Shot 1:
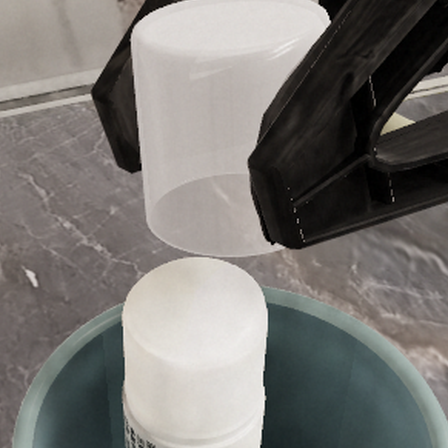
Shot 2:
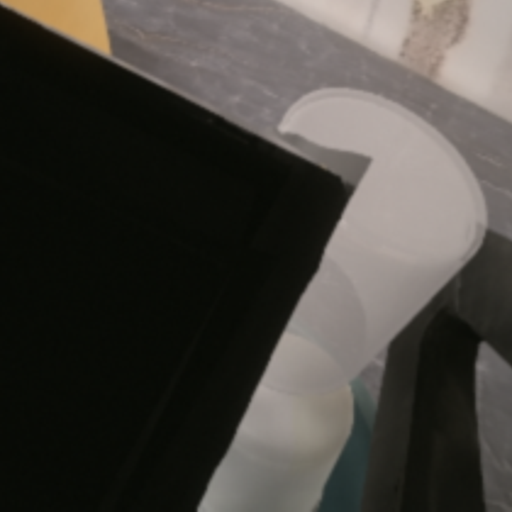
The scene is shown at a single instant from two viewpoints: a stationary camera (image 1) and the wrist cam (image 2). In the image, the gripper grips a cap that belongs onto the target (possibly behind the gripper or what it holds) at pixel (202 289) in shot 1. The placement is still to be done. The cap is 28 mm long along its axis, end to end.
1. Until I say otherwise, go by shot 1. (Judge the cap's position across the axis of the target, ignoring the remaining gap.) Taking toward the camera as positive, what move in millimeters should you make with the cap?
-1.6 mm
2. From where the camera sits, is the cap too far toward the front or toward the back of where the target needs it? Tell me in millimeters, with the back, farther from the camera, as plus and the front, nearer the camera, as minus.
-1.6 mm
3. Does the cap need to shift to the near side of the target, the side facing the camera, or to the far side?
far
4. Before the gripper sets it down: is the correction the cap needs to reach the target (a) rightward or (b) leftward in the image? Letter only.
b
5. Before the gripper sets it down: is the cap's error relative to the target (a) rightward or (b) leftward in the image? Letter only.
a
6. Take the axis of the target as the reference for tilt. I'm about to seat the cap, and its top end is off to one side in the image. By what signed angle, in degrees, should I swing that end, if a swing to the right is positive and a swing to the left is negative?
4°
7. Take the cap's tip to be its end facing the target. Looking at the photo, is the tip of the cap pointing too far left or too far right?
It's pointing too far right.
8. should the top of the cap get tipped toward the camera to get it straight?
yes
